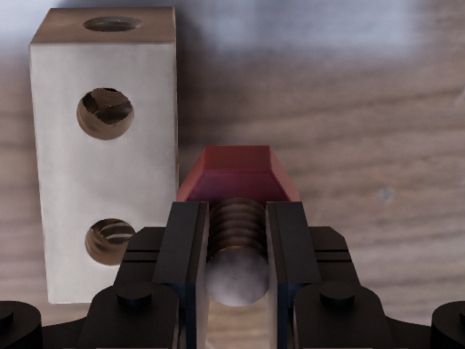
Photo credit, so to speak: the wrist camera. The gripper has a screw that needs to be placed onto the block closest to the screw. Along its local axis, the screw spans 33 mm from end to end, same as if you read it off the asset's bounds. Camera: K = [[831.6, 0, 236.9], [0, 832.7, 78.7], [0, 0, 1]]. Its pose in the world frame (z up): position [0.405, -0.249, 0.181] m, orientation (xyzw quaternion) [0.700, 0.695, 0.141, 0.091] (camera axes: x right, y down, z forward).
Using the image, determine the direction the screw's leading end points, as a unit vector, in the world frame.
[-0.03, 0.07, -1.00]

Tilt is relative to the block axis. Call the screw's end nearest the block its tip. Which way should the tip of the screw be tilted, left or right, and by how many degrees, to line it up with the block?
Left, 4 degrees

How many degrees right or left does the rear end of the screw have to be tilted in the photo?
4° right.

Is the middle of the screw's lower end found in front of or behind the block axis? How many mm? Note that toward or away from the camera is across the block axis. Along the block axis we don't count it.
Behind, 2.0 mm

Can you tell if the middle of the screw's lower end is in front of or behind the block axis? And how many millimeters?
Behind, 2.0 mm

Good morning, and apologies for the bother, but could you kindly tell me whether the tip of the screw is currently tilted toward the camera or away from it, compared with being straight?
Toward

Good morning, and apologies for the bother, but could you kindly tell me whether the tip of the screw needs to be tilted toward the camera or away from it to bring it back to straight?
Away

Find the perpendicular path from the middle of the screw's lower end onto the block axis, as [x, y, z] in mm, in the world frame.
[-2.6, -27.4, 0.0]

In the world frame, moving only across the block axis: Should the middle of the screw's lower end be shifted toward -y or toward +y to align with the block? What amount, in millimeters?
-y, 27.4 mm
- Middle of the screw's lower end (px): [237, 192]
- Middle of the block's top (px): [108, 180]
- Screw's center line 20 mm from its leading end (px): [237, 242]
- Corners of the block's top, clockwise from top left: [26, 43], [175, 40], [181, 301], [47, 306]
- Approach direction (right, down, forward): [-0.07, -0.32, 0.94]
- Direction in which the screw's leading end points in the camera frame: [0.00, -0.35, 0.94]
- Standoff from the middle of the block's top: 2.2 mm
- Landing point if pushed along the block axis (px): [236, 187]
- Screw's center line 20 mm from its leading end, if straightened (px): [245, 239]
